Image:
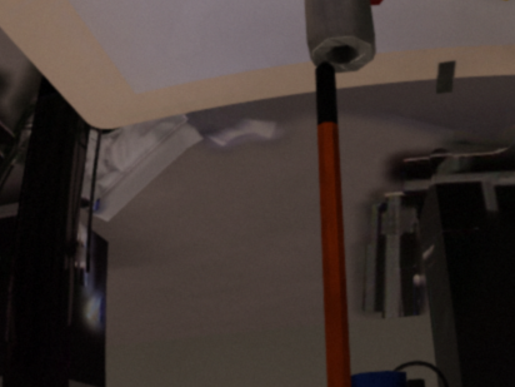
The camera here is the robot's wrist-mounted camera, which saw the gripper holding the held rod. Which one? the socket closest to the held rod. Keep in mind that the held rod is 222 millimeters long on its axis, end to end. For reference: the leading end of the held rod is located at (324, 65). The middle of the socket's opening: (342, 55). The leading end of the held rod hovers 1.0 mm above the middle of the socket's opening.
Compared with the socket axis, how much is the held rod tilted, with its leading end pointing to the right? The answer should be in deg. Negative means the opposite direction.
1

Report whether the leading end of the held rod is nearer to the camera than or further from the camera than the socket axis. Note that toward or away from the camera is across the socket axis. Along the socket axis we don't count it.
Further

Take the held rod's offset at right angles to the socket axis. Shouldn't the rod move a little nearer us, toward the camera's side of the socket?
Yes

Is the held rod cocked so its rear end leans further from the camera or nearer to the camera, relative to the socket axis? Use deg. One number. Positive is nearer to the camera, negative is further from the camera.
1

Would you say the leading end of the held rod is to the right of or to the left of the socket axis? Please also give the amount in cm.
Left, 0.67 cm

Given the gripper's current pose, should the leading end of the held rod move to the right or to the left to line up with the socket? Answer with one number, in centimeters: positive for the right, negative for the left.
0.67
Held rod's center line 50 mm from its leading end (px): (330, 184)
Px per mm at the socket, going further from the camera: 1.7
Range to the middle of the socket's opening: 22.4 cm
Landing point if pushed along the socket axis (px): (324, 62)
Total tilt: 2°
